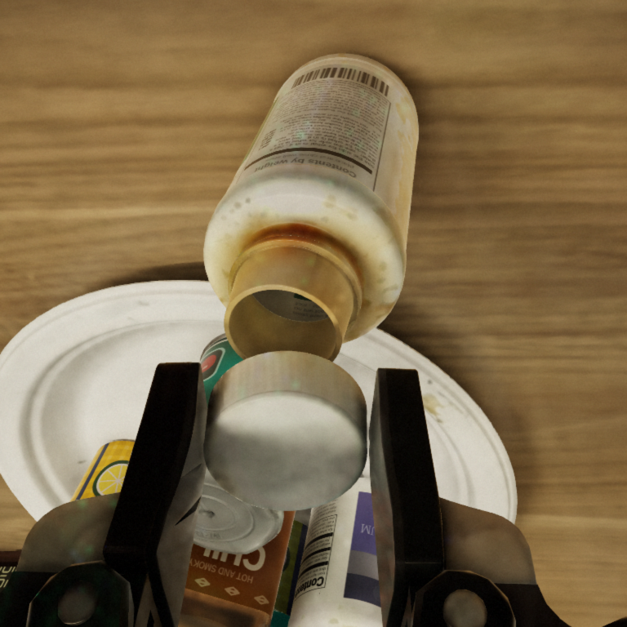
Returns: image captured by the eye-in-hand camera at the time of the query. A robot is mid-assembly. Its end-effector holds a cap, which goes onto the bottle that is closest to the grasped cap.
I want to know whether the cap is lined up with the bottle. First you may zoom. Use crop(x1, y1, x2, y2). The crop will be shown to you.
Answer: crop(140, 230, 430, 520)
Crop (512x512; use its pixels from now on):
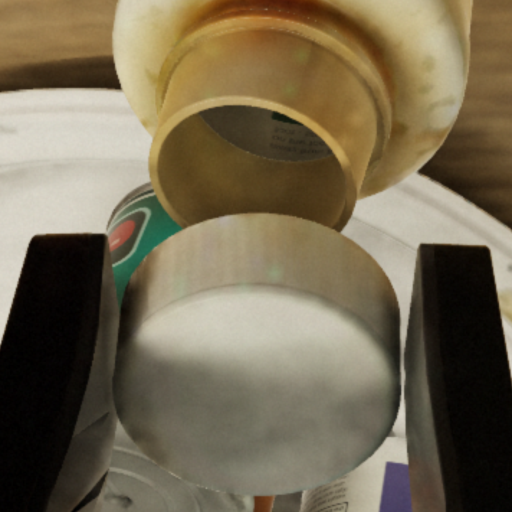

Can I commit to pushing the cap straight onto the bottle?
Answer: No. Swing the cap's back end 8 degrees left and 8 degrees farther from the camera, pivoting on its leading end. Shift the cap 0.0049 m left and 0.0065 m closer to the camera. Then guide it straight on.

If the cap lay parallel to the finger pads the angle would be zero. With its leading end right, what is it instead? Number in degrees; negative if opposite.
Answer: -1

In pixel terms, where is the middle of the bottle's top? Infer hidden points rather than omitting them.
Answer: [251, 183]

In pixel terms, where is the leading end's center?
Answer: [260, 321]

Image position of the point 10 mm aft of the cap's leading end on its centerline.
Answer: [257, 392]

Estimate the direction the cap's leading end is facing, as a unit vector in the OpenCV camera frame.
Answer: [0.00, -0.54, 0.84]

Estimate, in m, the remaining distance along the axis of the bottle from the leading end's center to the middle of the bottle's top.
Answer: 0.0122 m

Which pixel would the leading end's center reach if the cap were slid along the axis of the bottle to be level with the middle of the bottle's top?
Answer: [282, 239]

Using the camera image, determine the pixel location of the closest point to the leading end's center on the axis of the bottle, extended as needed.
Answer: [226, 263]

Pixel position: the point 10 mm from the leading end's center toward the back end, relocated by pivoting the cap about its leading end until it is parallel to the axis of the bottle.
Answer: [240, 398]
